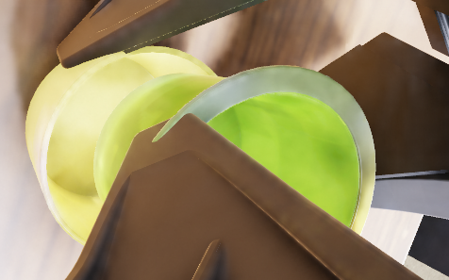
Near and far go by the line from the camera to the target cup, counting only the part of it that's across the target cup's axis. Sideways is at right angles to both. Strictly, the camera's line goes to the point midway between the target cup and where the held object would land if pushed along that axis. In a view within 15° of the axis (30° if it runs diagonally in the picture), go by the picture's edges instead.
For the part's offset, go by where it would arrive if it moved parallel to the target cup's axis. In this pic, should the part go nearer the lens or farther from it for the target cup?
Nearer

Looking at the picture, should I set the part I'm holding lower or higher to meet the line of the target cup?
lower

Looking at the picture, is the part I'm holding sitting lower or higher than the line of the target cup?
higher

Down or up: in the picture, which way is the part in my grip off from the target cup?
up

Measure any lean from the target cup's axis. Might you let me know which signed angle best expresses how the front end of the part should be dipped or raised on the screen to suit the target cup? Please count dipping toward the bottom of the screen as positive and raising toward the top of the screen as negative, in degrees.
+2°
